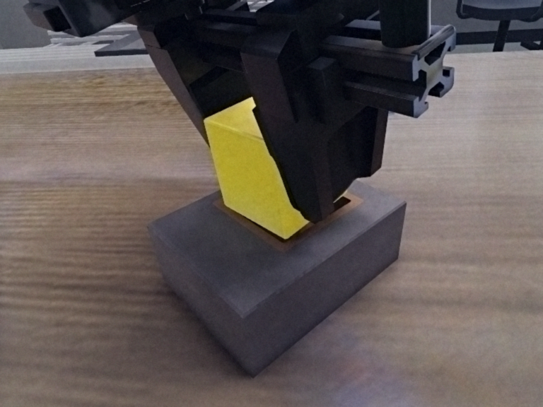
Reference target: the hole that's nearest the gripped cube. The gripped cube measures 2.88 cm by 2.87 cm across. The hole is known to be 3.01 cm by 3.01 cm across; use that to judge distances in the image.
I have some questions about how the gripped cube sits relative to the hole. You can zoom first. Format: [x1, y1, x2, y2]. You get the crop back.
[170, 70, 440, 340]
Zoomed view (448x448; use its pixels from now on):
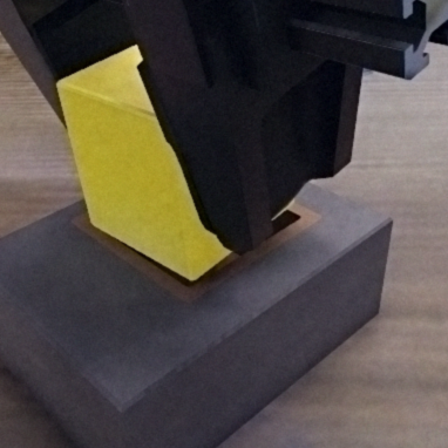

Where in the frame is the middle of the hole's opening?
(193,218)

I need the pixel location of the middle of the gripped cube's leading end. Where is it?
(191,215)

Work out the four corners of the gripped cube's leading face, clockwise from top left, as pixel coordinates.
(90,225), (190,162), (296,204), (193,284)

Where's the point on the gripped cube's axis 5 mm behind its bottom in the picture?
(188,194)

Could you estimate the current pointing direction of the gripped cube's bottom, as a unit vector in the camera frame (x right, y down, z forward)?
[0.13, 0.80, 0.58]

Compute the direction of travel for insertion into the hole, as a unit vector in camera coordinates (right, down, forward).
[0.07, 0.83, 0.56]

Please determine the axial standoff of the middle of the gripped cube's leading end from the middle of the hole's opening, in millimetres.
1.2

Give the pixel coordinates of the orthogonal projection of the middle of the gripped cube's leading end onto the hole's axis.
(193,213)

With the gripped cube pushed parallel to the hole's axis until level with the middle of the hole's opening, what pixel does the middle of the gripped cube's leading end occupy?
(191,220)

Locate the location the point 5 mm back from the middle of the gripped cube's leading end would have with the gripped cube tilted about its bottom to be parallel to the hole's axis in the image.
(190,193)

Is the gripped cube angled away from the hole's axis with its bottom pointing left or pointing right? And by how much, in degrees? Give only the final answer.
4° right

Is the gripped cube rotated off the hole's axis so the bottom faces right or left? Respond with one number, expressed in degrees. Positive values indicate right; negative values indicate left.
4

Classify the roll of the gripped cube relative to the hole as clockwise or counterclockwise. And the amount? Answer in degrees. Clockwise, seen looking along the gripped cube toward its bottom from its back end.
3° counterclockwise

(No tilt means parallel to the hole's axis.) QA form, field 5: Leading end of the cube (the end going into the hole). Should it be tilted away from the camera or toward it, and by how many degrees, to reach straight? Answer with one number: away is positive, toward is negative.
-2°
